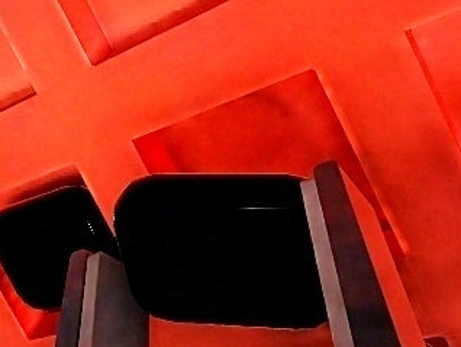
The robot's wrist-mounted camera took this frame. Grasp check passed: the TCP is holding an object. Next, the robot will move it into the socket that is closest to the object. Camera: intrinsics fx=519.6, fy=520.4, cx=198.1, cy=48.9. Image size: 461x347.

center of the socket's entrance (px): (259, 194)
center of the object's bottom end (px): (229, 233)
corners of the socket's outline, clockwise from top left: (130, 139), (314, 66), (406, 257), (215, 300)
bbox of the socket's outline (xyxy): [130, 66, 406, 300]
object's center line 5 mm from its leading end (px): (227, 253)
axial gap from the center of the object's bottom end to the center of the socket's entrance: 0.0206 m
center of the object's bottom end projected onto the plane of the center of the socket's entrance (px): (253, 183)
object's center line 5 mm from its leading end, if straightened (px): (222, 249)
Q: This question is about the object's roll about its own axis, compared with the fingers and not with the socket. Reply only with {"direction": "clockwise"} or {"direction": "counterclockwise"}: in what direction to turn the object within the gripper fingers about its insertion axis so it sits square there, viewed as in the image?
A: {"direction": "counterclockwise"}
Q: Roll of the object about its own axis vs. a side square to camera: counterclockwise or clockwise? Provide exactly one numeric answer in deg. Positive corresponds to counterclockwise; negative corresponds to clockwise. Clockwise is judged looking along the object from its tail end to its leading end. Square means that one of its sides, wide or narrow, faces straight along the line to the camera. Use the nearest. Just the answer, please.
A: 12.1
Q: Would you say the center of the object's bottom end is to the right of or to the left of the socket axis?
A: left
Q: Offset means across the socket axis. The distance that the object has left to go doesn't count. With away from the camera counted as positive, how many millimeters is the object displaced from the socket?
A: -2.0 mm
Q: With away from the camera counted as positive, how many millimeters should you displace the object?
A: 2.0 mm
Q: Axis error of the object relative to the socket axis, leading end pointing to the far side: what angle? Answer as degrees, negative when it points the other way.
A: -7.2
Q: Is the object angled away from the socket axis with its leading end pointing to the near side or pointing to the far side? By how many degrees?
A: near side, 7.2°
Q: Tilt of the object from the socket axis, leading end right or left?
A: left
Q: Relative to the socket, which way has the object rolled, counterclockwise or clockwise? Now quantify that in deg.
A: clockwise, 23.5°
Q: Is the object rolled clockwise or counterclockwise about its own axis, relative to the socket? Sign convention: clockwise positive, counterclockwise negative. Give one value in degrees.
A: 23.5
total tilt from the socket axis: 14.0°
